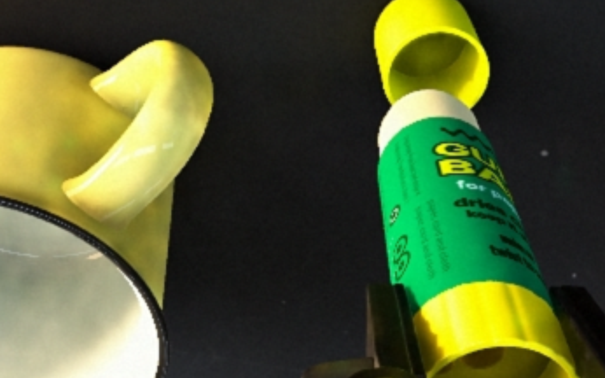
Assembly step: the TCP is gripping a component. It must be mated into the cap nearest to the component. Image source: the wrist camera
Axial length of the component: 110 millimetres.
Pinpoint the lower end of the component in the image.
[426, 130]
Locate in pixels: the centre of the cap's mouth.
[436, 76]
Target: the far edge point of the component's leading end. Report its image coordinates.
[439, 169]
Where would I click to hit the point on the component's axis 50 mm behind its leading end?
[450, 225]
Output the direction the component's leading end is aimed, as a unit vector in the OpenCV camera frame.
[-0.06, -0.50, 0.86]
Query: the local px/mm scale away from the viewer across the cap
3.1
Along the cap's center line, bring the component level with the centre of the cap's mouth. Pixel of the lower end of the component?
[417, 97]
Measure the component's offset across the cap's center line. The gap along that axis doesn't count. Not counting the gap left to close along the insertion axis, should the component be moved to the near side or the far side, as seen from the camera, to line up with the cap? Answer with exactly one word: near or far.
near
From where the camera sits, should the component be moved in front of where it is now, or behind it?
in front
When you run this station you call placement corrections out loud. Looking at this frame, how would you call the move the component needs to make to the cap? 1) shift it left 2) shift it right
2
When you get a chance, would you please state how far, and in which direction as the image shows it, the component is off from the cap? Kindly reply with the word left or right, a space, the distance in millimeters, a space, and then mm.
left 7 mm
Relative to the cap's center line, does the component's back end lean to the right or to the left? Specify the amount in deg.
Left, 1 degree
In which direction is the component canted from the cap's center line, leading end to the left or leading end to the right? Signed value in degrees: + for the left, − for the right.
-1
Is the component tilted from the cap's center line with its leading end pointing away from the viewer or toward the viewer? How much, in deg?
Away, 7 degrees
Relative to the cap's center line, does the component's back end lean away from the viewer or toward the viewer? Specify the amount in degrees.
Toward, 7 degrees
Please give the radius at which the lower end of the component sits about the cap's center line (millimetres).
8 mm
